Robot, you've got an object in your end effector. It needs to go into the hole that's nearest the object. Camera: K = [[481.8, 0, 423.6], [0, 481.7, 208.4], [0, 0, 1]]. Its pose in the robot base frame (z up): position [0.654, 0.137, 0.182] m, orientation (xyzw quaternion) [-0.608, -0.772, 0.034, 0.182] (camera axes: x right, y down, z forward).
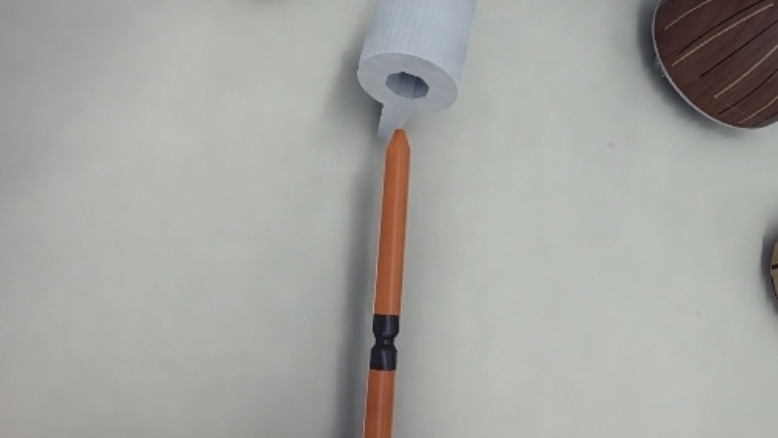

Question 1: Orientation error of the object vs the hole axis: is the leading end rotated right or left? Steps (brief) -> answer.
Leading end at (399, 130)
50 mm back along its center line: (385, 320)
If it were straight, that would be at (354, 315)
The difference has a component of 32.0 px right
At about 4.13 px/mm, that's 32.0 / 4.13 = 7.7 mm
Its tail end leans asin(7.7 / 50) = 9° that way, so its leading end points left
So: left
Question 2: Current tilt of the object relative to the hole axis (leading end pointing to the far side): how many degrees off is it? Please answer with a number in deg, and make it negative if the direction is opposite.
-6
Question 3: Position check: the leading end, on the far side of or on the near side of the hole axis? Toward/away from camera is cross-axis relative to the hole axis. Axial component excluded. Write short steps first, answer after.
Leading end at (399, 130), hole at (407, 86)
Gap along the axis ≈ 9.9 mm
Pushed straight in, it lands at (407, 99)
Its miss has a component of 12.5 px to the far side
Scale that way ≈ 1.99 px/mm
Offset = 12.5 / 1.99 = 6.3 mm
So: far side
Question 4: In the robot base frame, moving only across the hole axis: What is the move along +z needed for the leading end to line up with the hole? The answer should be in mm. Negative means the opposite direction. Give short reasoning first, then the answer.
Move right ≈ -0.8 mm, along [0.00, 1.00, 0.08]
Move to the far side ≈ -6.3 mm, along [0.00, 0.08, -1.00]
z: -0.8 × 0.08 + -6.3 × -1.0 = 6.2 mm
So: 6.2
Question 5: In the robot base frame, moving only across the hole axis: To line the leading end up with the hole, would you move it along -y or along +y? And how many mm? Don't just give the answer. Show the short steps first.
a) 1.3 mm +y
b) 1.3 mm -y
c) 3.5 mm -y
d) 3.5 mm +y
Move right ≈ -0.8 mm, along [0.00, 1.00, 0.08]
Move to the far side ≈ -6.3 mm, along [0.00, 0.08, -1.00]
y: -0.8 × 1.0 + -6.3 × 0.08 = -1.3 mm
So: b
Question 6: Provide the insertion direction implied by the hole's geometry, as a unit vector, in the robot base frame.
[-1.00, 0.00, 0.00]
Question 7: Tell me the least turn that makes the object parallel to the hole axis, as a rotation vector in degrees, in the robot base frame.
[0, -5, -9]
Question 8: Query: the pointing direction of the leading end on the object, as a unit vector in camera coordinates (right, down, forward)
[0.06, -0.98, 0.20]
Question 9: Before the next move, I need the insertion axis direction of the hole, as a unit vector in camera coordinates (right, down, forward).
[0.20, -0.93, 0.32]
